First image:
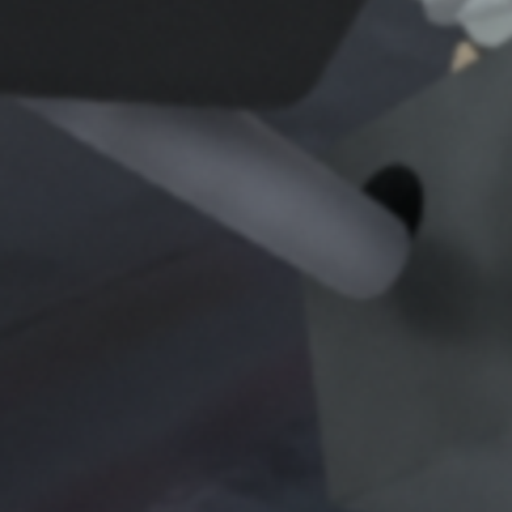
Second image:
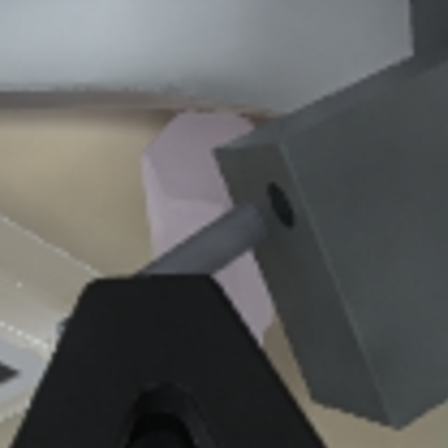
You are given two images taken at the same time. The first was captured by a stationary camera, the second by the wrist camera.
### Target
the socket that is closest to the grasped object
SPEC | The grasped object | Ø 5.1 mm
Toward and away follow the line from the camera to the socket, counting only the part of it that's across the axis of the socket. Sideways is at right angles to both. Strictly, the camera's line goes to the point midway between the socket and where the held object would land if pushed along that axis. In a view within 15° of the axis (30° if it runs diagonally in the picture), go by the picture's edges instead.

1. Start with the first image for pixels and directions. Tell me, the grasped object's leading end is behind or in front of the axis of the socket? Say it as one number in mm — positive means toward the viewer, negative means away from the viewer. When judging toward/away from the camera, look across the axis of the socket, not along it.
+3.3
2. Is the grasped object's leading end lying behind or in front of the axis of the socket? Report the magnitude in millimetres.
in front, 3.3 mm
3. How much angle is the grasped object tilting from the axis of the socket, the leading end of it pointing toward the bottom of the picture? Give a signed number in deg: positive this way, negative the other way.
+9.2
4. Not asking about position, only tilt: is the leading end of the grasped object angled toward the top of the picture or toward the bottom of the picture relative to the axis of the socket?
down
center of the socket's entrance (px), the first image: (387, 212)
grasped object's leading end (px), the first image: (375, 258)
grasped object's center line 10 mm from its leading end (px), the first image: (216, 156)
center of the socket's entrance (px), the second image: (281, 205)
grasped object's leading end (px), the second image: (254, 219)
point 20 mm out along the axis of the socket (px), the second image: (129, 283)
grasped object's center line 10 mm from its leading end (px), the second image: (189, 264)
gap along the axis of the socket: 2.1 mm
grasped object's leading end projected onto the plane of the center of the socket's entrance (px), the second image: (270, 212)
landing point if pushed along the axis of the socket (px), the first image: (406, 271)
